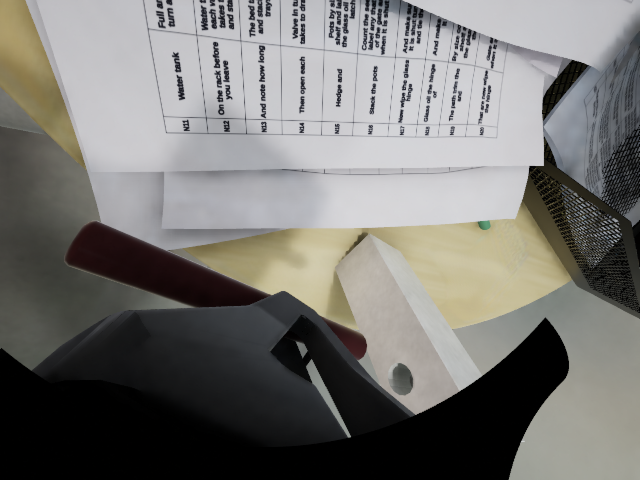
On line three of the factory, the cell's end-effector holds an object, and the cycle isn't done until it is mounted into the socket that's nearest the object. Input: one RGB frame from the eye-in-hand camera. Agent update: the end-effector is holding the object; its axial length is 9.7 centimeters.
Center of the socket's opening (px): [400, 378]
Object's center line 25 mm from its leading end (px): [314, 329]
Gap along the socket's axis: 35.1 mm
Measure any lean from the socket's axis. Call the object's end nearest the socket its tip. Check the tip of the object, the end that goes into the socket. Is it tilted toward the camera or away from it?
Away from it
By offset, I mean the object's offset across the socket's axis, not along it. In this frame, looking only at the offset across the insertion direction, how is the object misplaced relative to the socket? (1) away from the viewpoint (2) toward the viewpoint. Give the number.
2
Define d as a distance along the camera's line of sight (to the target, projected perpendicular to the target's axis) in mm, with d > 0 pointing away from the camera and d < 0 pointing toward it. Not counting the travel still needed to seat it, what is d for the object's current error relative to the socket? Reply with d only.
-3.1
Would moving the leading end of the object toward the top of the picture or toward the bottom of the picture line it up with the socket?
Down
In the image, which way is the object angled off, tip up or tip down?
Tip down
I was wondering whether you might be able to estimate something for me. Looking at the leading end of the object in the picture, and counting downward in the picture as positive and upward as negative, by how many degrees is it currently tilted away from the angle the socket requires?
+5°
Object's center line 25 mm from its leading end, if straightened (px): [311, 335]
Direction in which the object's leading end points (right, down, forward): [0.70, 0.44, 0.56]
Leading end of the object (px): [358, 346]
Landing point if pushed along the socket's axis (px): [407, 357]
